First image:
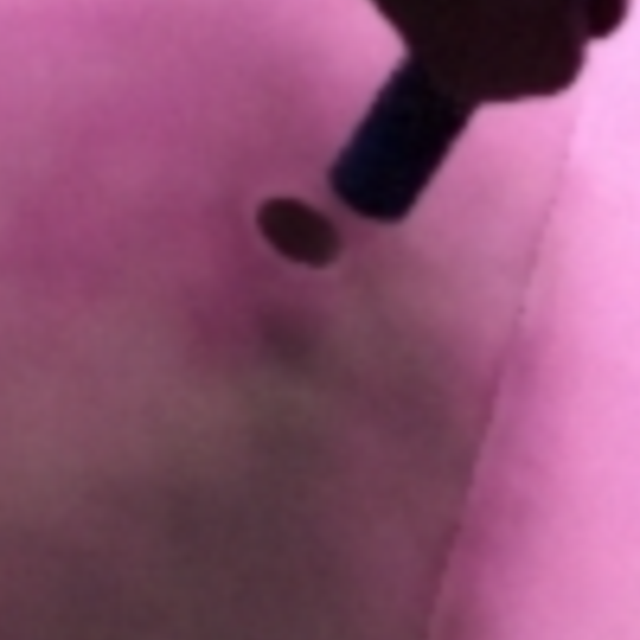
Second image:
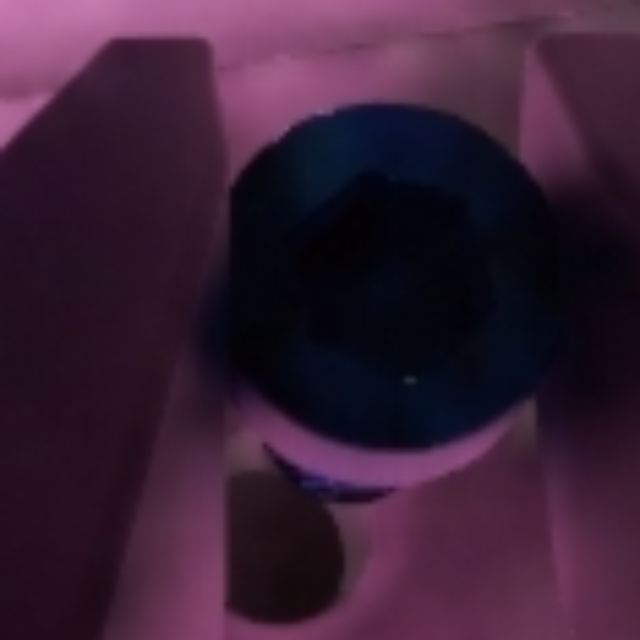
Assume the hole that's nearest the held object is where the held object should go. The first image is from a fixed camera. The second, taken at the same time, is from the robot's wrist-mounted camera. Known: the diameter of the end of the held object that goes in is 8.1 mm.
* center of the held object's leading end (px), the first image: (368, 193)
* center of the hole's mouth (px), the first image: (301, 231)
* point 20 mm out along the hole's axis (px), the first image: (398, 68)
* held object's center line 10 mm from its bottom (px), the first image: (422, 108)
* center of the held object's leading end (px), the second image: (345, 411)
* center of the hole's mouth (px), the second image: (276, 525)
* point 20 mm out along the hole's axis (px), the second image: (310, 464)
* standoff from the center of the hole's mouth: 9 mm
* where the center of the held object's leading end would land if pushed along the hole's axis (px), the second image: (327, 443)
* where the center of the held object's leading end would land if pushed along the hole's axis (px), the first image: (322, 267)
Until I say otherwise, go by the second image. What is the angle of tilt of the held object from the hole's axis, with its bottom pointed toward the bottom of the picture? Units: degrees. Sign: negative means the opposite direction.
0.8
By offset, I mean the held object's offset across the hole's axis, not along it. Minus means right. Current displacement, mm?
-3 mm
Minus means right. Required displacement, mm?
3 mm
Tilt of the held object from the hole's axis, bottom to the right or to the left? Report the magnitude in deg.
right, 2.1°
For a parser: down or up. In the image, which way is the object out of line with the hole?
up
